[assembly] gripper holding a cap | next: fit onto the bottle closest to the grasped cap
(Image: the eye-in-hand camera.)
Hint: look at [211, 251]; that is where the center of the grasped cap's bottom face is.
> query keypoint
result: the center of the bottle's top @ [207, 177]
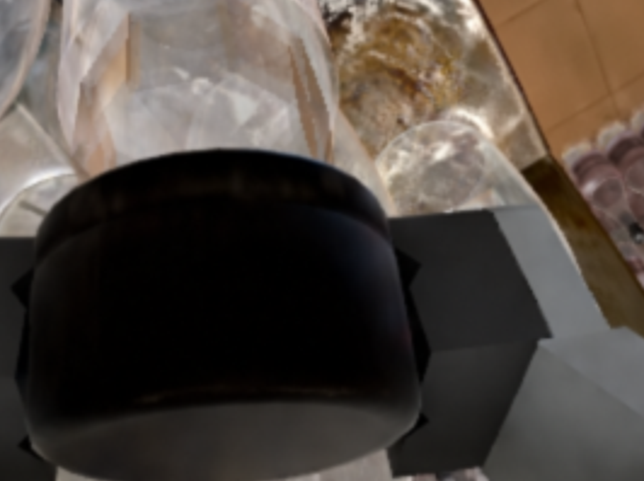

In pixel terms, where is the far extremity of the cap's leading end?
[221, 321]

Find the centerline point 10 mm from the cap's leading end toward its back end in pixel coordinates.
[219, 360]

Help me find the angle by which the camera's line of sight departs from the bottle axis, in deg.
37

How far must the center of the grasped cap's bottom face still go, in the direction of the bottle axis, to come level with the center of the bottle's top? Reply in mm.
7 mm

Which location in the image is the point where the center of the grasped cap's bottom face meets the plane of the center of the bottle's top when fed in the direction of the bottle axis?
[207, 203]

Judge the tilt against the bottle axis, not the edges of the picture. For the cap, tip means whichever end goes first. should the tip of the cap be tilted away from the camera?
yes

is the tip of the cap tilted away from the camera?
no

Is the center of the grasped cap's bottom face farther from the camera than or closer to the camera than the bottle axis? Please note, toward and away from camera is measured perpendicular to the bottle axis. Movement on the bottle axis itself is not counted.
Farther

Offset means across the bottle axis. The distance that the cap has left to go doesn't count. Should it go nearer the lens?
Yes
